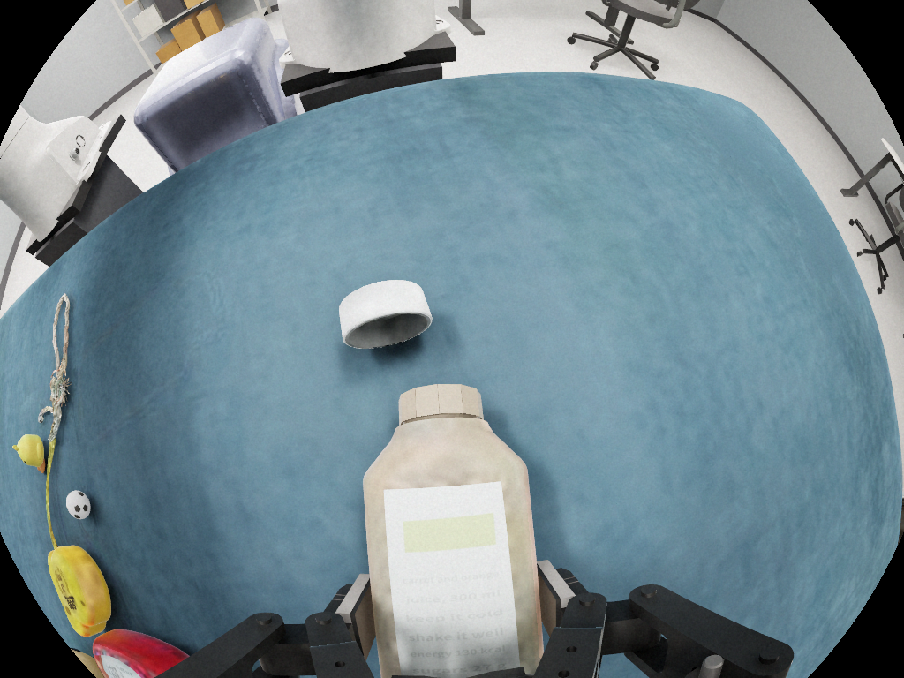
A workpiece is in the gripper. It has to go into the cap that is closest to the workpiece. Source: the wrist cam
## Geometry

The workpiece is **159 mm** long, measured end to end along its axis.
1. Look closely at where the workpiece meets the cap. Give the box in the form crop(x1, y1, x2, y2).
crop(150, 188, 640, 678)
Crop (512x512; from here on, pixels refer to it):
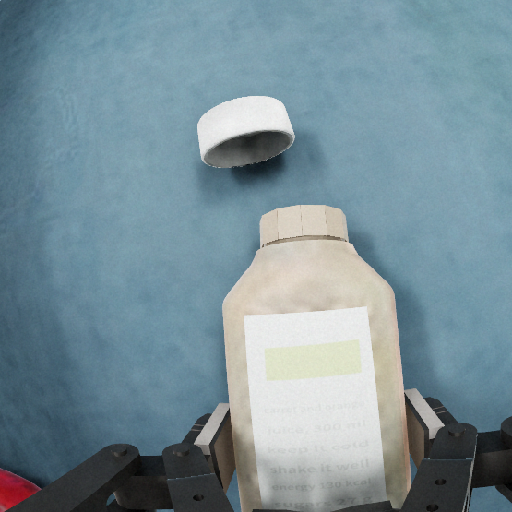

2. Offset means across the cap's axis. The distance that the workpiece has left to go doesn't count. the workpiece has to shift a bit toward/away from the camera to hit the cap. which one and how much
toward, 2.0 mm

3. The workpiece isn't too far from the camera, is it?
Yes, it is.

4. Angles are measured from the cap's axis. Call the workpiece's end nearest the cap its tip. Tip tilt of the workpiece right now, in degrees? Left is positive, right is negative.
-12.0°

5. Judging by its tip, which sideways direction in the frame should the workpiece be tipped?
Left

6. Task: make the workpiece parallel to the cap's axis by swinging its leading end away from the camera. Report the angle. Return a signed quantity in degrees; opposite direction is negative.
-11.1

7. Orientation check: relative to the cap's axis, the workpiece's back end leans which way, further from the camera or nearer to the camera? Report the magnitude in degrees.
11.1 deg nearer

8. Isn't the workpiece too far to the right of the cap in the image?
Yes

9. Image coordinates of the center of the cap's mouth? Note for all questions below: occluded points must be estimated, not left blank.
[249, 150]

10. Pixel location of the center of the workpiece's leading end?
[302, 219]

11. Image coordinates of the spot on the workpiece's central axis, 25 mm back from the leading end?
[307, 279]

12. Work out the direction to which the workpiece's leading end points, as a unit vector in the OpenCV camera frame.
[-0.08, -0.88, 0.47]

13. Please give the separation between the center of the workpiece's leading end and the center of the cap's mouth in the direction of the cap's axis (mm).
34.6

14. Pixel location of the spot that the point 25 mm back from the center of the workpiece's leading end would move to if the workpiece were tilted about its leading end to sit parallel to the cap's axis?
[319, 277]

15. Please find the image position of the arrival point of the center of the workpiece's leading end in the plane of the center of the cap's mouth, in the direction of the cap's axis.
[281, 143]
